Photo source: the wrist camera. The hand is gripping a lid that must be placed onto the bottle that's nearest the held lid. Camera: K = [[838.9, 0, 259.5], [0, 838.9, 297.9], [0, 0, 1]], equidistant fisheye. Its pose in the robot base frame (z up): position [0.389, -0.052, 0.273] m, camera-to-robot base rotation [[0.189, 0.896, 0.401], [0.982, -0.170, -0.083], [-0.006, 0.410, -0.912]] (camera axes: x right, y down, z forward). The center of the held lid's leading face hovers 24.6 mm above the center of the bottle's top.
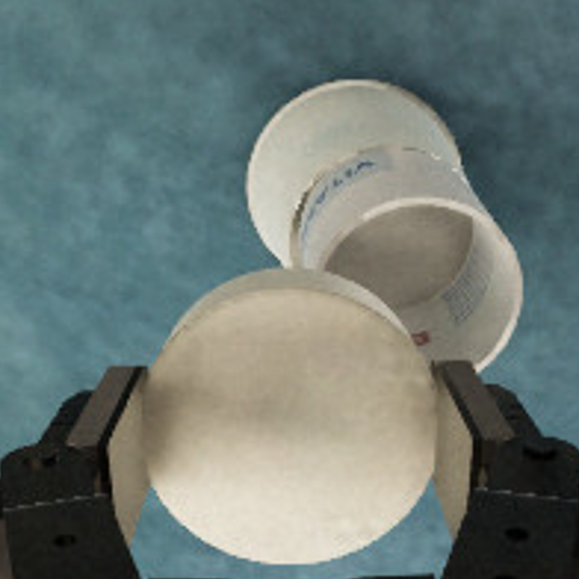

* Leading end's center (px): [289, 397]
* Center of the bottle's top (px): [417, 301]
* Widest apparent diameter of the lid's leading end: 267 px
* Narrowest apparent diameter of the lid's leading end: 246 px
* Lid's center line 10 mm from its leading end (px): [289, 417]
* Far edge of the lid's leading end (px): [317, 511]
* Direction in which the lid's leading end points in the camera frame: [0.03, -0.27, 0.96]
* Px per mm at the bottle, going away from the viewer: 4.1
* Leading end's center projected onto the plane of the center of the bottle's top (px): [286, 340]
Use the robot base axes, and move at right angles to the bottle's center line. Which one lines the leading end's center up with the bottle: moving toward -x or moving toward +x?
-x
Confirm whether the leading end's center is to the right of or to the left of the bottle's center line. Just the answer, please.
Left
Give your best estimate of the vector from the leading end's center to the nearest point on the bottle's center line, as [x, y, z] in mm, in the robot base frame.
[-4.1, 30.2, 0.0]
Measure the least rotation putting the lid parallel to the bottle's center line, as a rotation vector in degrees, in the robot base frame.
[0, 9, 0]
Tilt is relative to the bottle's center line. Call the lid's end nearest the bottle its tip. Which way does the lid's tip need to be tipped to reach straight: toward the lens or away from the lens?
Toward the lens, by 8.8°.
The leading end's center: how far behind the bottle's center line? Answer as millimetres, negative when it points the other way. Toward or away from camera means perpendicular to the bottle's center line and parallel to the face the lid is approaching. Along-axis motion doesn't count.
2.6
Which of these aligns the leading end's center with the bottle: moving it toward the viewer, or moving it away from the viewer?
Toward
